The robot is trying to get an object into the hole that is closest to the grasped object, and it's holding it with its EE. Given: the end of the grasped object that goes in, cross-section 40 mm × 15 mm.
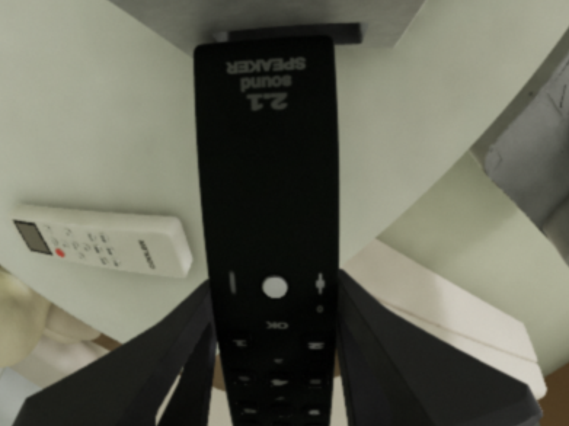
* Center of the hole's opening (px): [291, 37]
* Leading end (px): [264, 43]
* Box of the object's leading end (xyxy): [192, 33, 333, 53]
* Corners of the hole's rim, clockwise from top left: [210, 33], [369, 22], [361, 44], [228, 52]
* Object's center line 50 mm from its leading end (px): [271, 210]
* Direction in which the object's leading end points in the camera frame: [-0.04, -0.99, -0.10]
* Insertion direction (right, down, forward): [-0.04, -1.00, -0.01]
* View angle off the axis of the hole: 70.1°
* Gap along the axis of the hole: 1.5 mm
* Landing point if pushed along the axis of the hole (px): [264, 38]

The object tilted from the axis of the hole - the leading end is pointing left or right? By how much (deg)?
Left, 0.2°

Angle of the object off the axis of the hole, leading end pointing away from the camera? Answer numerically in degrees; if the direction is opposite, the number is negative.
-5.4

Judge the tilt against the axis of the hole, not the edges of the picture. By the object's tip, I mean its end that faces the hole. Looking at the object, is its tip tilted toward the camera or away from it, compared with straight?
toward

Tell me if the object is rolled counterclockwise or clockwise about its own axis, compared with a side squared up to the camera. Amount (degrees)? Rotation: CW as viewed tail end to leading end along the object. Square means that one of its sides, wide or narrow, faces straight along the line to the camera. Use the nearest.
Counterclockwise, 7.8°

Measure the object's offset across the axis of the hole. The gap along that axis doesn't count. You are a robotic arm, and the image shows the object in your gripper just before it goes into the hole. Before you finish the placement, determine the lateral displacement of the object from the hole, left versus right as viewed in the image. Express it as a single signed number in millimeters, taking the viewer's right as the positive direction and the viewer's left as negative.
-8.0 mm

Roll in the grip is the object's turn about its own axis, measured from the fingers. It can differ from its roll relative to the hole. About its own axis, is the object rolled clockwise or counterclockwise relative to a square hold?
Counterclockwise
